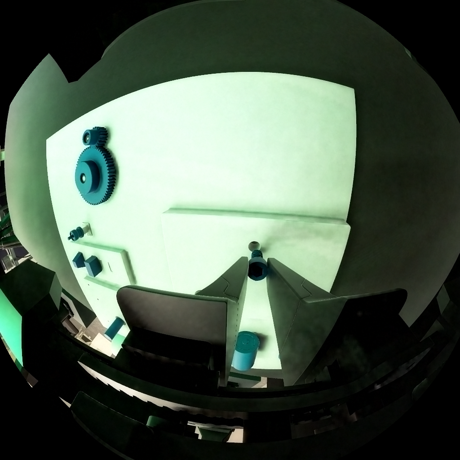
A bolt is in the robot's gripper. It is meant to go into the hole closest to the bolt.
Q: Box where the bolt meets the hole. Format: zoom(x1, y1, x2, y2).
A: zoom(200, 210, 300, 310)
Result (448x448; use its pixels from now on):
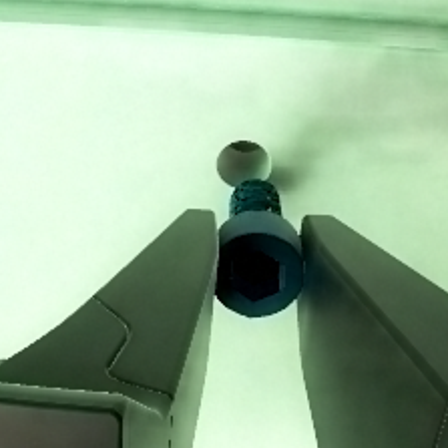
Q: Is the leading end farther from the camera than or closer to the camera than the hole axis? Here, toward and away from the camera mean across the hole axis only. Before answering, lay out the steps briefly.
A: Leading end at [255, 201], hole at [243, 165]
Gap along the axis ≈ 4.1 mm
Pushed straight in, it lands at [255, 188]
Its miss has a component of 22.8 px farther from the camera
Scale that way ≈ 5.22 px/mm
Offset = 22.8 / 5.22 = 4.4 mm
=> Farther
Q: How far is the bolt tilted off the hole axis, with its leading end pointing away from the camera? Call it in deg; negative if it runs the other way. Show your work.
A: If it were straight, the bolt would be seen about 30° from end-on
It's seen about 21° from end-on
Its tail end leans 30 - 21 = 9° closer to the camera, so its leading end points farther from the camera
=> 9
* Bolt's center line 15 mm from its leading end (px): [255, 238]
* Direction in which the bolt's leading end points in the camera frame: [0.14, -0.23, 0.96]
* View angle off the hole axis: 28°
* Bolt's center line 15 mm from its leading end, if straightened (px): [253, 251]
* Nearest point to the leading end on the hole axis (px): [243, 177]
